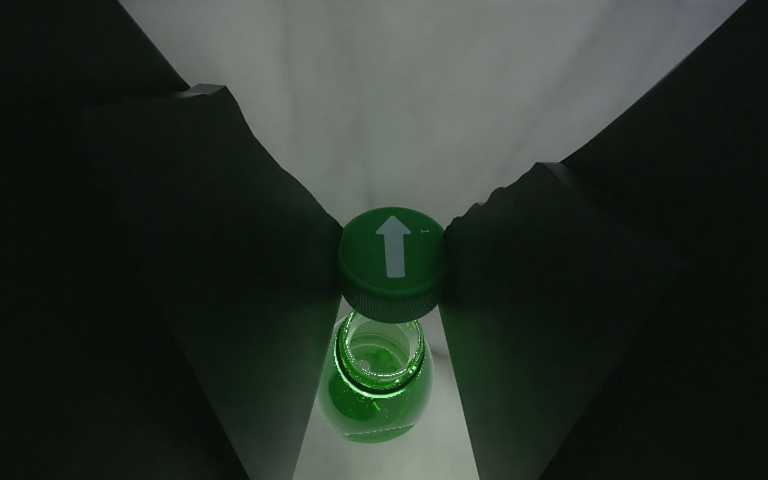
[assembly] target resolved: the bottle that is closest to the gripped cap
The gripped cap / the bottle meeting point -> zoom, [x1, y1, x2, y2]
[250, 190, 510, 450]
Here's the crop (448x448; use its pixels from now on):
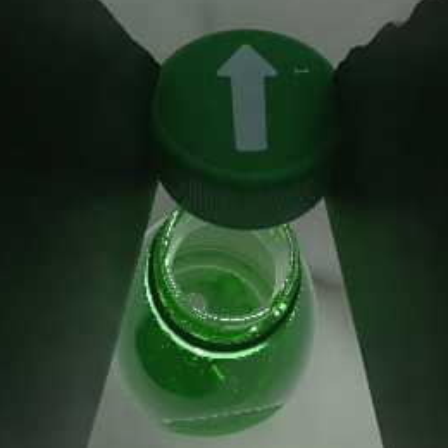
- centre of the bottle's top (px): (230, 250)
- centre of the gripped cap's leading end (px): (245, 144)
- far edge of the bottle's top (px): (246, 187)
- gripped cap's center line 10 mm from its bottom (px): (247, 105)
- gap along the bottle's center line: 19 mm
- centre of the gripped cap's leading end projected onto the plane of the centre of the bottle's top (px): (235, 187)
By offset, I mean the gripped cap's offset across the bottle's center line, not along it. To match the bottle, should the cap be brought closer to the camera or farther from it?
Closer
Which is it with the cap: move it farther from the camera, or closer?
Move it closer to the camera, 12 mm.
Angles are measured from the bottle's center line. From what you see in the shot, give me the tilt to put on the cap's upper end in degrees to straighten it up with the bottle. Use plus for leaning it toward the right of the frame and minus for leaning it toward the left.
6.2°
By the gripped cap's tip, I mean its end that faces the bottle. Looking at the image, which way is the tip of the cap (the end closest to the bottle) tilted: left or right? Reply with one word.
right
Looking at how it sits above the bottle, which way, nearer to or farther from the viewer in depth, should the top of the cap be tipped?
Toward the viewer
